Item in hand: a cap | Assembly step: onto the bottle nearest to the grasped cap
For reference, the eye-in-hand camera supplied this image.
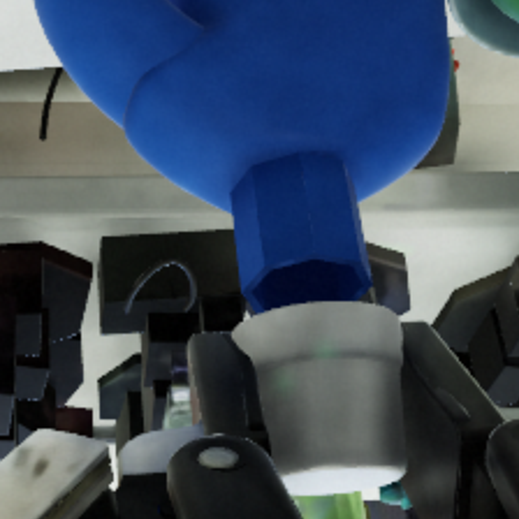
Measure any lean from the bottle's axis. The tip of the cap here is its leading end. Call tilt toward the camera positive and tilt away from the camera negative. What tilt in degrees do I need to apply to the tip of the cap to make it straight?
-9°
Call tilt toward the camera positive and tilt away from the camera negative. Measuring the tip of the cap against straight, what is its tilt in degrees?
+9°
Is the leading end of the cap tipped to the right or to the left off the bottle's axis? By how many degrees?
Right, 2°
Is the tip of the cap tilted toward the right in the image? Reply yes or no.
yes
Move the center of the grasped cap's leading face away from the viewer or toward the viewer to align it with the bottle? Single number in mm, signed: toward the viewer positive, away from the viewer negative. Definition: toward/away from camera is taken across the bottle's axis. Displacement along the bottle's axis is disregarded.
-0.1
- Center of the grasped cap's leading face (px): [314, 329]
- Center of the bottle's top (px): [307, 288]
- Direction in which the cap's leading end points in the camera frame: [-0.05, -0.93, 0.37]
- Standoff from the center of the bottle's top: 7.3 mm
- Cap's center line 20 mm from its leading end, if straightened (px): [332, 454]
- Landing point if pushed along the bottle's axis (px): [307, 288]
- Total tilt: 9°
